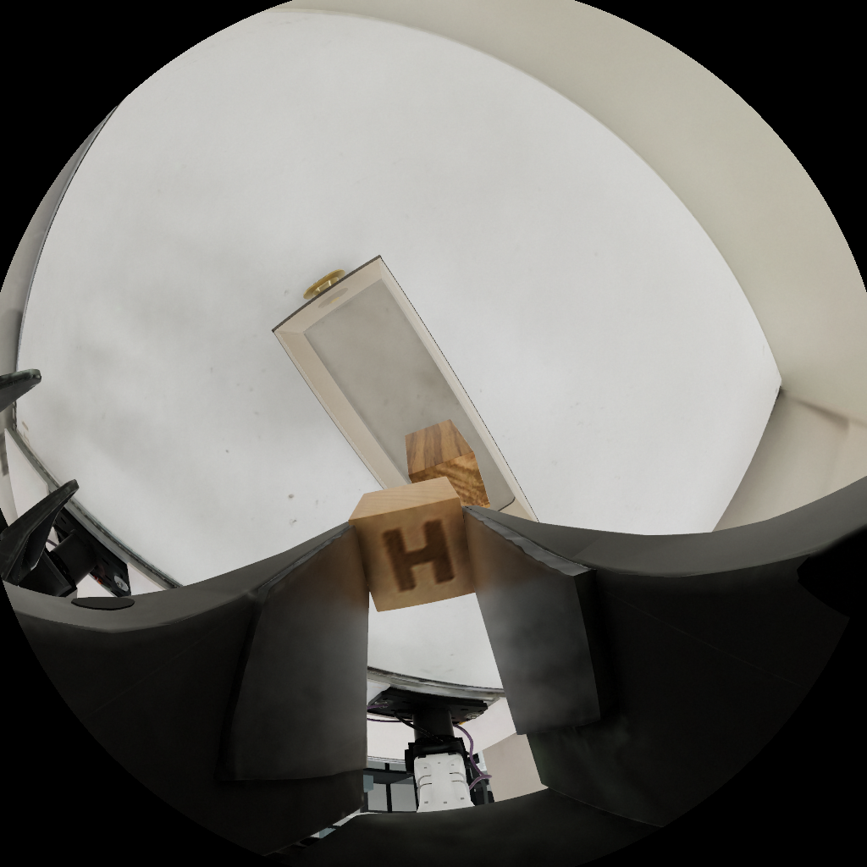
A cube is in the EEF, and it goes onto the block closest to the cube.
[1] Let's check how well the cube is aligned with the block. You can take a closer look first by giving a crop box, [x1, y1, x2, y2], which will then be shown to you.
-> [240, 380, 520, 660]
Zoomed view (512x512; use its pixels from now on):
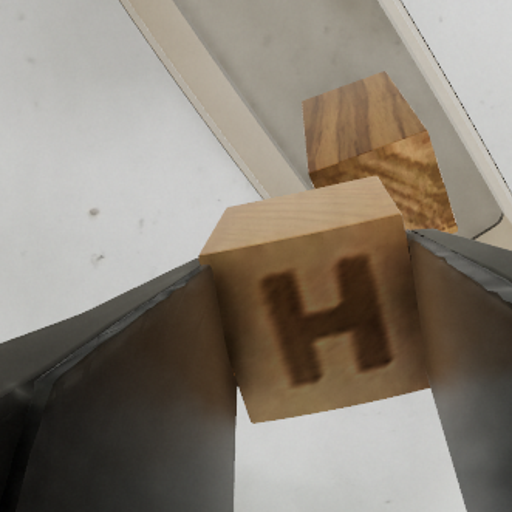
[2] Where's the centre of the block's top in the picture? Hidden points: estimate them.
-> [387, 204]
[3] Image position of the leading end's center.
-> [318, 263]
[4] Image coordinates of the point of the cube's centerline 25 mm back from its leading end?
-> [321, 316]
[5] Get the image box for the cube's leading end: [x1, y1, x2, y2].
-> [225, 174, 406, 343]
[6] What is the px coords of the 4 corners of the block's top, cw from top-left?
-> [306, 173], [428, 129], [460, 232], [349, 272]
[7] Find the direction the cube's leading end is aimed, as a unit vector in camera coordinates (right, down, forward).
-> [-0.08, -0.05, 1.00]
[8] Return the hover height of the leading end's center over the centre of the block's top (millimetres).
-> 25.5 mm
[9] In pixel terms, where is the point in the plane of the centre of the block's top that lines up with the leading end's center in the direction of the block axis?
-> [311, 204]
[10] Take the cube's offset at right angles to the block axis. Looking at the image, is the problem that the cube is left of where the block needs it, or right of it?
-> It's left of it.
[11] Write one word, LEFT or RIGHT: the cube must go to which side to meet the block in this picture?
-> RIGHT
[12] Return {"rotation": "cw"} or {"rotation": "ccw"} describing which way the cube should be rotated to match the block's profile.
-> {"rotation": "ccw"}
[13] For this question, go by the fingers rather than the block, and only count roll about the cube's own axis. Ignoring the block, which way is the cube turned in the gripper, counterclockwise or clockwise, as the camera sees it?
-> It's turned counterclockwise in the gripper.
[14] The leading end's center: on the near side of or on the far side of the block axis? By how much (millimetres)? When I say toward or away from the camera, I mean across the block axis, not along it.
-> near side, 4.6 mm
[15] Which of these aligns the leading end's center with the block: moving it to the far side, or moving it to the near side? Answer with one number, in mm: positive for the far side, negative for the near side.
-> 4.6
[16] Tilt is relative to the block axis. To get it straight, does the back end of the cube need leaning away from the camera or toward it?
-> Away from the camera
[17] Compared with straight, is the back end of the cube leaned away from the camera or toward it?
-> Toward the camera
